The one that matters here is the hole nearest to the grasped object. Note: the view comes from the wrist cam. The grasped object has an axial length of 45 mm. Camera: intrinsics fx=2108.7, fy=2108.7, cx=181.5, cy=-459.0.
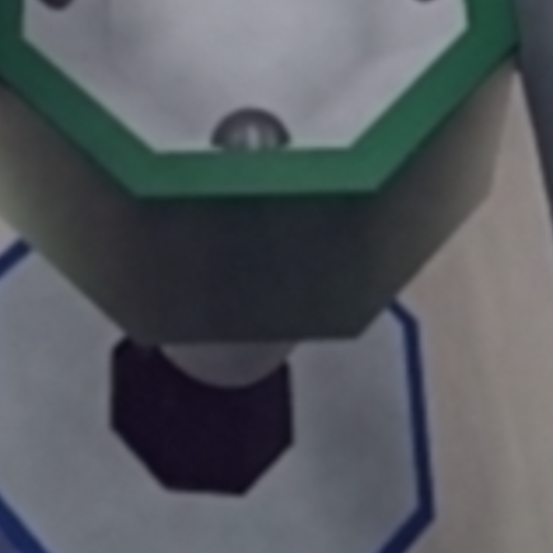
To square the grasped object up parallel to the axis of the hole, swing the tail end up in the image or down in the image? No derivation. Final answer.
down
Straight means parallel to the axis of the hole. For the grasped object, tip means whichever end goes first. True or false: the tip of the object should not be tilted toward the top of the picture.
False
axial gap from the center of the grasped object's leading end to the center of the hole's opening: 12.3 mm
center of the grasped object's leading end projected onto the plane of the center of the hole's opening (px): [183, 385]
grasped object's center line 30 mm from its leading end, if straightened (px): [359, 126]
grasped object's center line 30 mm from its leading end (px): [235, 94]
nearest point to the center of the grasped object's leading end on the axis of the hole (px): [246, 331]
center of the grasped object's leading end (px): [226, 321]
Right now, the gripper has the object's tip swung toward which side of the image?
Right
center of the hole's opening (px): [201, 396]
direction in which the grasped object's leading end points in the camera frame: [0.00, 0.72, 0.69]
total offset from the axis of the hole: 1.6 mm
